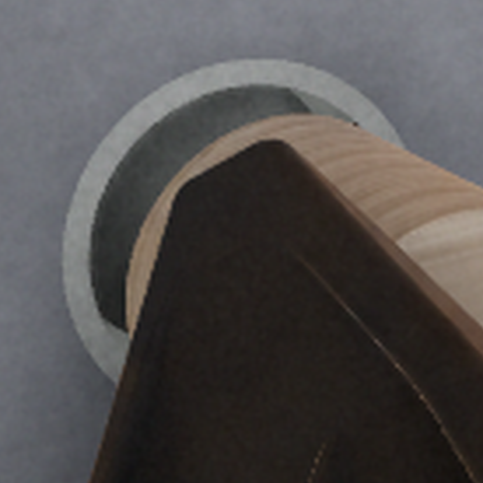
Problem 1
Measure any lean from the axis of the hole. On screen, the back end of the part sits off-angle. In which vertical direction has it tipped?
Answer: Down
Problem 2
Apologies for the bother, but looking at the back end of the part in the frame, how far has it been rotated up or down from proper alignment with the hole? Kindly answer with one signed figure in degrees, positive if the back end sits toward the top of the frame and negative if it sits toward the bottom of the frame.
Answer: -5°
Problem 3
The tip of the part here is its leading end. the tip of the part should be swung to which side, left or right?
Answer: right
